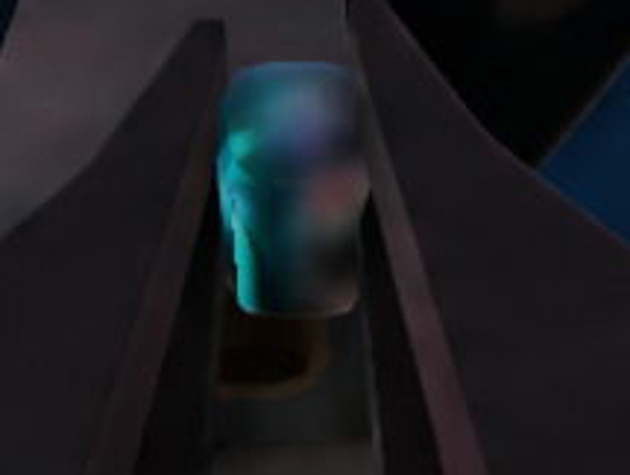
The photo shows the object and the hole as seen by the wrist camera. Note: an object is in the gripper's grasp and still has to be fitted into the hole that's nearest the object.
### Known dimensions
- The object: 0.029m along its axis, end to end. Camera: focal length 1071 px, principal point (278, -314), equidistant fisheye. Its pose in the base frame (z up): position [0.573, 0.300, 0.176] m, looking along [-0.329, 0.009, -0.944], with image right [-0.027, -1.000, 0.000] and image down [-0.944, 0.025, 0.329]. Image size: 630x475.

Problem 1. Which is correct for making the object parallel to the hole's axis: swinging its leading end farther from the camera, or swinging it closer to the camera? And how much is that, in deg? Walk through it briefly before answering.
If it were straight, the object would be seen about 39° from end-on
It's seen about 35° from end-on
Its tail end leans 39 - 35 = 4° closer to the camera, so its leading end points farther from the camera
Answer: 4° closer

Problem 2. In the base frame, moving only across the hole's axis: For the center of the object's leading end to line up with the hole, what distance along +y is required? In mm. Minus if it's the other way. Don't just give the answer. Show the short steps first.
Move right ≈ -6.2 mm, along [0.00, -1.00, -0.05]
Move farther from the camera ≈ -4.8 mm, along [0.00, 0.05, -1.00]
y: -6.2 × -1.0 + -4.8 × 0.05 = 6.0 mm
Answer: +6.0

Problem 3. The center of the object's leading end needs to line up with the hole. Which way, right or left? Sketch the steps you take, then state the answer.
Leading end at (297, 275), hole at (241, 323)
Gap along the axis ≈ 2.2 mm
Pushed straight in, it lands at (297, 287)
Its miss has a component of 57.6 px right
Scale that way ≈ 9.23 px/mm
Offset = 57.6 / 9.23 = 6.2 mm
Answer: Left

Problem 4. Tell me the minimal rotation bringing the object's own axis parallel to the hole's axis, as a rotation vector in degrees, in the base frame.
[0, 4, 1]

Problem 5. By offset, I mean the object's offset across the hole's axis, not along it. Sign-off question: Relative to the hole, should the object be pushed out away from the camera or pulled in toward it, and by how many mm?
In toward the camera, 4.8 mm

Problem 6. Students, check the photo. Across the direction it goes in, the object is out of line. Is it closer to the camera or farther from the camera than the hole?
Farther

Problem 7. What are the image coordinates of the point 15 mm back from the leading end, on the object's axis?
(296, 192)

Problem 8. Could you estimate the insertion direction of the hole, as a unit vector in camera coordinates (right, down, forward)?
[0.03, 0.94, 0.33]

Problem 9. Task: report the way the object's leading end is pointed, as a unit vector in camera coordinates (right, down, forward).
[0.02, 0.92, 0.40]

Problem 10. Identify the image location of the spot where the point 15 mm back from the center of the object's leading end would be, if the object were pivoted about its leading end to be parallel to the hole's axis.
(294, 184)

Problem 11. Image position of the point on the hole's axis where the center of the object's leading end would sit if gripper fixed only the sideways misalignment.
(240, 312)
